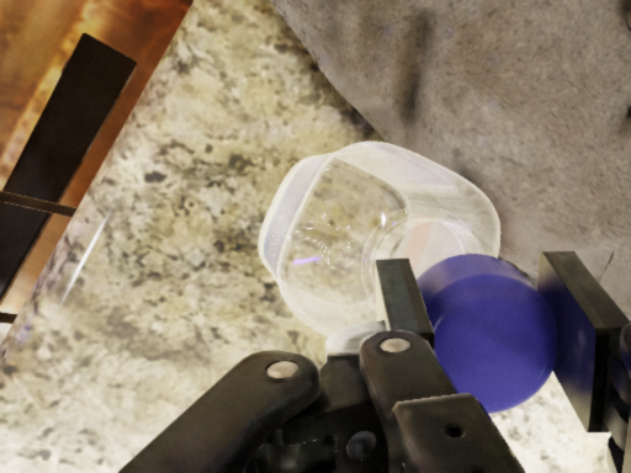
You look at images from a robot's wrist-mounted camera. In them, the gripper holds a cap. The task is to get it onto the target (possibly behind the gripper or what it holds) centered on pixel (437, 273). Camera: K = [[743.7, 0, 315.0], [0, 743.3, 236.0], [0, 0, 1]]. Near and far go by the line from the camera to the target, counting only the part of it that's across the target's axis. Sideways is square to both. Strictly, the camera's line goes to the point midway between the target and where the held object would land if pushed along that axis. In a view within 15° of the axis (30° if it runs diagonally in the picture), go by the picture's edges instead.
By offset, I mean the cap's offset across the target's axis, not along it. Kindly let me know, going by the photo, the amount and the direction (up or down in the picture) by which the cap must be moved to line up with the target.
Up, 6.4 mm
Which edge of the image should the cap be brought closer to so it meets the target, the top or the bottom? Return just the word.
top
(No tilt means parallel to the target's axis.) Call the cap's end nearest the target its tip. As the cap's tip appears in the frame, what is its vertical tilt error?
Tip tilted up
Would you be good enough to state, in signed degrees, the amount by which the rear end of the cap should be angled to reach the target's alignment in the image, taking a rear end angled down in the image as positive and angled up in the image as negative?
-11°
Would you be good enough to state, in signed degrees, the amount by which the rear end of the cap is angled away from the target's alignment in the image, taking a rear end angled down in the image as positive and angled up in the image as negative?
+11°
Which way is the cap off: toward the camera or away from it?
Away from the camera, 8.2 mm.
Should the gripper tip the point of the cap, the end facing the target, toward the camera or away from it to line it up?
Toward the camera
